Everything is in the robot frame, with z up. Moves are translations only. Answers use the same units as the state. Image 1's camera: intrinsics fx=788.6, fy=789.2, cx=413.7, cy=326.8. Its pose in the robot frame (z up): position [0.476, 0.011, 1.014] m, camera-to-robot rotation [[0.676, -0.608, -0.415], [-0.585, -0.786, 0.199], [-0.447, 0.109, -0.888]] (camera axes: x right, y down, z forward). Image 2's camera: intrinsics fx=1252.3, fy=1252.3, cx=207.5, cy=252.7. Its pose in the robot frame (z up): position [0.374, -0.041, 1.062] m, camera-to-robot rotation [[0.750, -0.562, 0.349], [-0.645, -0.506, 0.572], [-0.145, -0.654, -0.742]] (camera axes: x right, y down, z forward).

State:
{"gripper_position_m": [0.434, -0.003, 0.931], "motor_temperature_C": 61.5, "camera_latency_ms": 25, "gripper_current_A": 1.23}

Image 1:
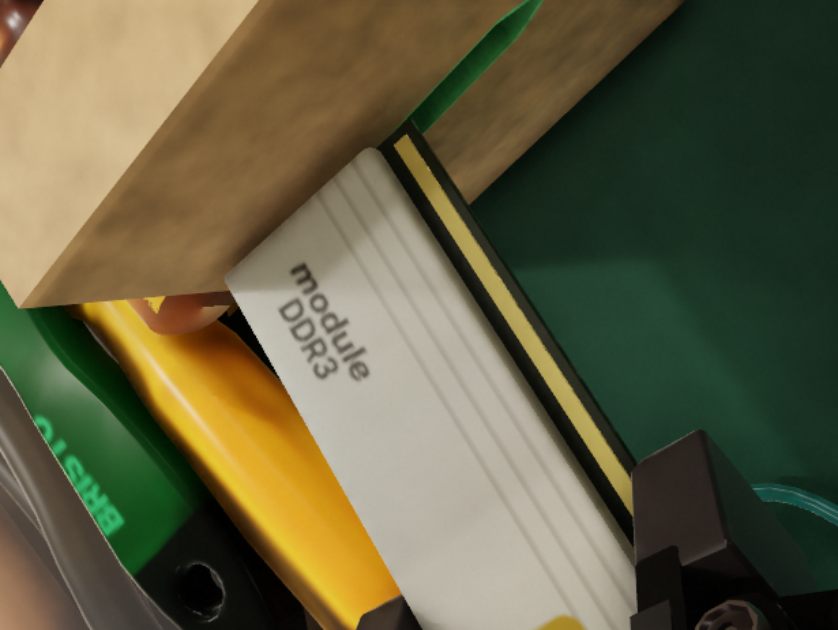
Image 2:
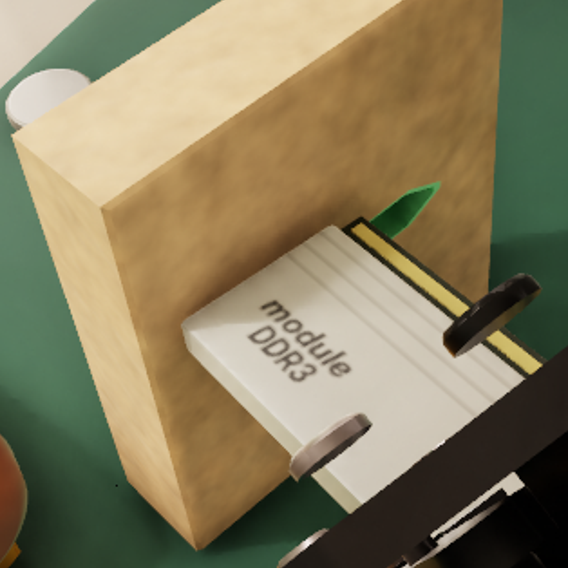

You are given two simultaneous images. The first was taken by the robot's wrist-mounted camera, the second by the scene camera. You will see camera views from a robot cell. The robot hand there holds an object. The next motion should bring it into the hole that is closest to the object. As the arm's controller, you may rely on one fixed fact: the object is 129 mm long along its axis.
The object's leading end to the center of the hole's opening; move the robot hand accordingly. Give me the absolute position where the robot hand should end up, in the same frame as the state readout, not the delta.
[0.452, -0.001, 0.920]
